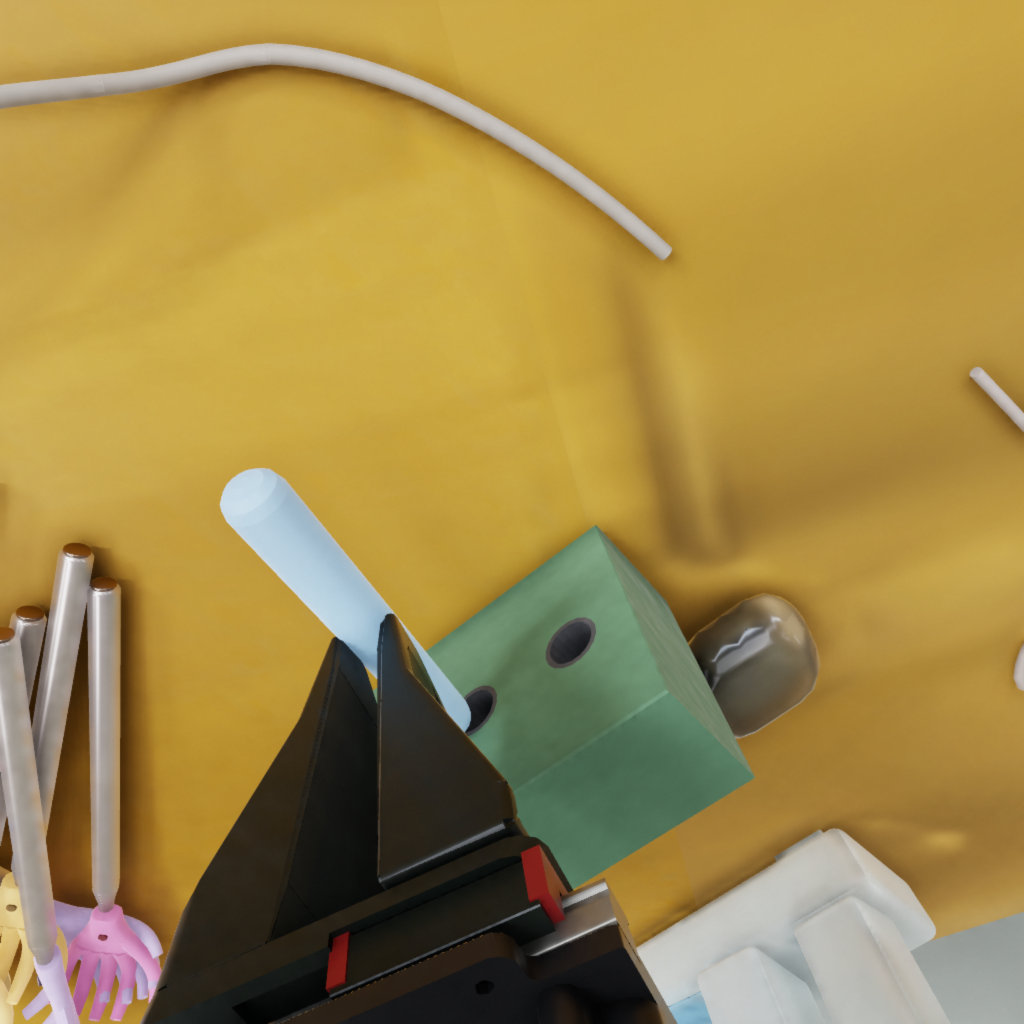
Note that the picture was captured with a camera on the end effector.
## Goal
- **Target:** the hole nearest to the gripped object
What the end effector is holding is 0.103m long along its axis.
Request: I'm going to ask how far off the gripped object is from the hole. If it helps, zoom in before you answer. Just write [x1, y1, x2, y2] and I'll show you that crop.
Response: [390, 680, 550, 840]
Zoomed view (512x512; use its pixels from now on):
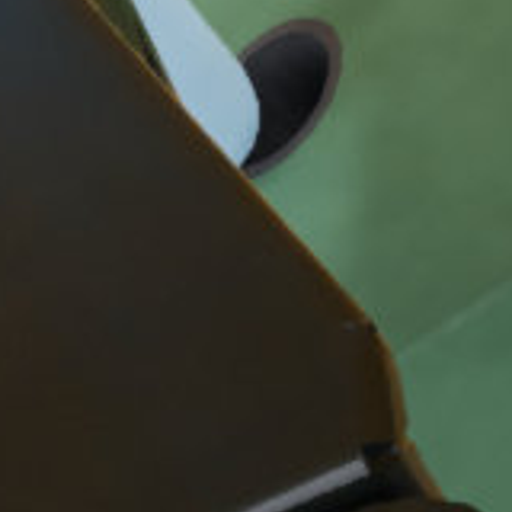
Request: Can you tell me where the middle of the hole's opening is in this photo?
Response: (268, 98)
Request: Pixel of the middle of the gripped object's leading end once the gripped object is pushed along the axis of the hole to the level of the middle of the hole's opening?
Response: (238, 166)
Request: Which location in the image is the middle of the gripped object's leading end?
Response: (198, 135)
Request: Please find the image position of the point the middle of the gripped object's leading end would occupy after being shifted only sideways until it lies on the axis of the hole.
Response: (229, 67)
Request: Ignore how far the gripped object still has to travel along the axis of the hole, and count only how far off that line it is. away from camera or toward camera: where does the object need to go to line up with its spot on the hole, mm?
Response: away from camera, 2.6 mm
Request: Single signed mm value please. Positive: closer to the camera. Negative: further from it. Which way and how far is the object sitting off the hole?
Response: 2.6
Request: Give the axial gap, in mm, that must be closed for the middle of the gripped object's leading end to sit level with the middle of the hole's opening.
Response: 5.4 mm
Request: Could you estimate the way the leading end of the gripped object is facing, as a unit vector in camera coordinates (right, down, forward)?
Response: [0.33, 0.63, 0.71]
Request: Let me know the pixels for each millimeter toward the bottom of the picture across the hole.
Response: 11.3
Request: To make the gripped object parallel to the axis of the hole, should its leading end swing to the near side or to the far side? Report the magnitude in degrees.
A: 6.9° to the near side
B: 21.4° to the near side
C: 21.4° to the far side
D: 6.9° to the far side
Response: B
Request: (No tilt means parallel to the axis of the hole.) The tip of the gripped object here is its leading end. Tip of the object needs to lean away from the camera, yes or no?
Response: No
